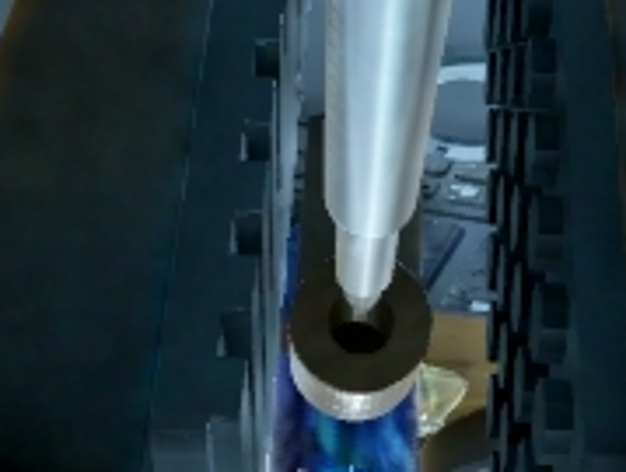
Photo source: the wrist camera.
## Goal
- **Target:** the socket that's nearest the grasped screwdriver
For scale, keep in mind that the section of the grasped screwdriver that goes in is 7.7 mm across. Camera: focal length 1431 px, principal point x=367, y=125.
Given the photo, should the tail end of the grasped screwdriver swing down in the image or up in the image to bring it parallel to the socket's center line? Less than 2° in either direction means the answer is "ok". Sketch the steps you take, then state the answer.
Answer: Leading end at x=360, y=308
50 mm back along its center line: x=371, y=183
If it were straight, that would be at x=378, y=214
The difference has a component of 31.5 px up in the image
At about 8.43 px/mm, that's 31.5 / 8.43 = 3.7 mm
Its tail end leans asin(3.7 / 50) = 4° that way, so its leading end points down in the image
So: down
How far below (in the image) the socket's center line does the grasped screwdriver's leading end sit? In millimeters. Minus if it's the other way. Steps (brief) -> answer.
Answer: Leading end at x=360, y=308, socket at x=361, y=321
Gap along the axis ≈ 15.9 mm
Pushed straight in, it lands at x=356, y=330
Its miss has a component of 9.2 px down in the image
Scale that way ≈ 6.3 px/mm
Offset = 9.2 / 6.3 = 1.5 mm
So: 1.5
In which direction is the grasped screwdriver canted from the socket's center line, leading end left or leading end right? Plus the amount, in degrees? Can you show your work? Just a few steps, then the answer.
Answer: Leading end at x=360, y=308
50 mm back along its center line: x=371, y=183
If it were straight, that would be at x=378, y=214
The difference has a component of 6.0 px left
At about 8.78 px/mm, that's 6.0 / 8.78 = 0.7 mm
Its tail end leans asin(0.7 / 50) = 1° that way, so its leading end points right
So: right, 1°
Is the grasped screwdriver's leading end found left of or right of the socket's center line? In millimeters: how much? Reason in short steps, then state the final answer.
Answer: Leading end at x=360, y=308, socket at x=361, y=321
Gap along the axis ≈ 15.9 mm
Pushed straight in, it lands at x=356, y=330
Its miss has a component of 4.5 px left
Scale that way ≈ 6.37 px/mm
Offset = 4.5 / 6.37 = 0.7 mm
So: left, 0.7 mm
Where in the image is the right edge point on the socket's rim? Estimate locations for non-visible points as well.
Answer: x=394, y=321
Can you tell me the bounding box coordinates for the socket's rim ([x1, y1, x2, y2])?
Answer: [328, 289, 393, 354]
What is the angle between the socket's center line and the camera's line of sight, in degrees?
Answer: 12°
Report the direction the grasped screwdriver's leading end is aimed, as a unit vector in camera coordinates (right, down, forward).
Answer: [-0.03, 0.40, 0.91]
